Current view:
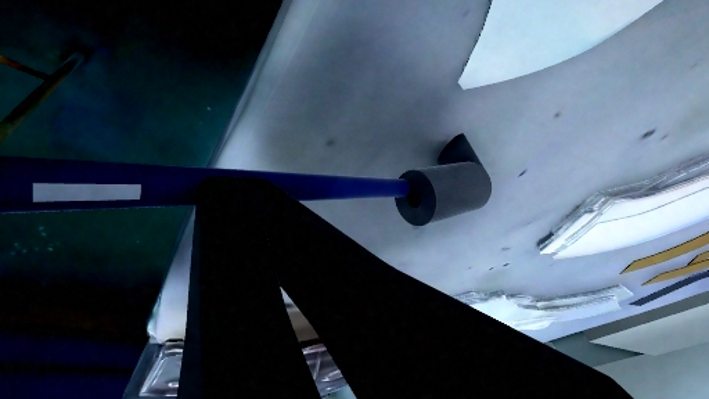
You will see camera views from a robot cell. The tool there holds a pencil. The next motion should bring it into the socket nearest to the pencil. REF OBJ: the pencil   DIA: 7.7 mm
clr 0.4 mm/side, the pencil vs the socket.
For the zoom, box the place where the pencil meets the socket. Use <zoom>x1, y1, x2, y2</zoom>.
<zoom>330, 110, 470, 250</zoom>
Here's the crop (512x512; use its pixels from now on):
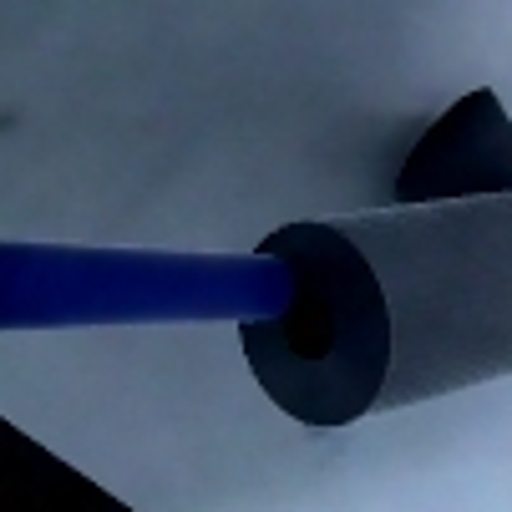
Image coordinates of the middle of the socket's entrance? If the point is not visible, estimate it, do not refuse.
(308,325)
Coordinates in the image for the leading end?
(272,287)
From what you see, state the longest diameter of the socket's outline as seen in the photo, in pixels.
72
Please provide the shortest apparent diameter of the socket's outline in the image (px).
51
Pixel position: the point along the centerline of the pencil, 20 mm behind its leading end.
(176,286)
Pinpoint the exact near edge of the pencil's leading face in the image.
(299,282)
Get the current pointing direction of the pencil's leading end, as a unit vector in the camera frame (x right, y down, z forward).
[0.62, -0.03, 0.79]
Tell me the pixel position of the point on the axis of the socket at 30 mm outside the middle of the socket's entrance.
(103,369)
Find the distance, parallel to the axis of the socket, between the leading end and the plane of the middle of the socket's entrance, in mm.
5.0 mm
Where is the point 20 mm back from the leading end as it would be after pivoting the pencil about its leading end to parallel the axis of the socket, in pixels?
(135,312)
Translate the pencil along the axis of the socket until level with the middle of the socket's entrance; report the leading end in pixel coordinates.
(302,281)
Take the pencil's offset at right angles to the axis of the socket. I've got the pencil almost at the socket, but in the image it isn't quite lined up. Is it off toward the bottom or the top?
top
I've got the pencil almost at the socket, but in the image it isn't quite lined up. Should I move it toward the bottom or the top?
bottom
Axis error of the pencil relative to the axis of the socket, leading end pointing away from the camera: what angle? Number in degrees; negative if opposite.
18
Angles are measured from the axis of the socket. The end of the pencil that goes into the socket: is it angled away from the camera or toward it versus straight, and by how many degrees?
Away from the camera, 18°
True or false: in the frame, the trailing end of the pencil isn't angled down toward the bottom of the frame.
True
